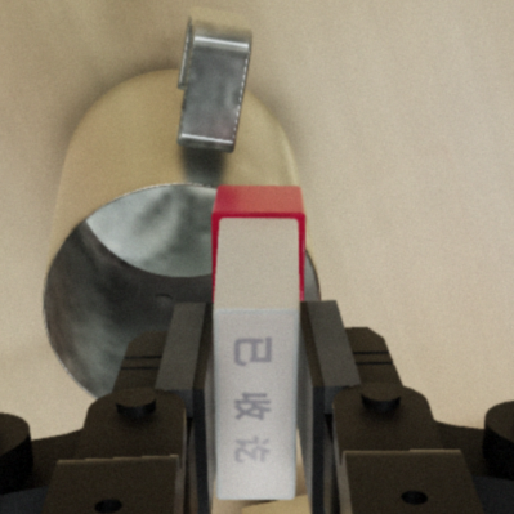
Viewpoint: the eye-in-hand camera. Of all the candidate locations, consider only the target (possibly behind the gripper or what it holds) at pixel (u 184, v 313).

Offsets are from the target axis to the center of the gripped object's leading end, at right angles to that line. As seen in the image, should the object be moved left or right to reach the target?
Left
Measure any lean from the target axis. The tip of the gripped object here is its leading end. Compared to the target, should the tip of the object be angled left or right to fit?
Left.
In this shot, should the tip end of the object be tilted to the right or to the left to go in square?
It should be tilted to the left.
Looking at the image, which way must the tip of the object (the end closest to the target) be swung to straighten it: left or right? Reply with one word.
left
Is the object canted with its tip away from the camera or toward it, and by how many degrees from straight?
Tip away from the camera, 8.0°
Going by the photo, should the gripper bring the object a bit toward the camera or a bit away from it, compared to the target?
A bit away from the camera, 10.9 mm.
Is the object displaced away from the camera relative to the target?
No
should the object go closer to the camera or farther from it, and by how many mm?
farther from the camera, 10.9 mm
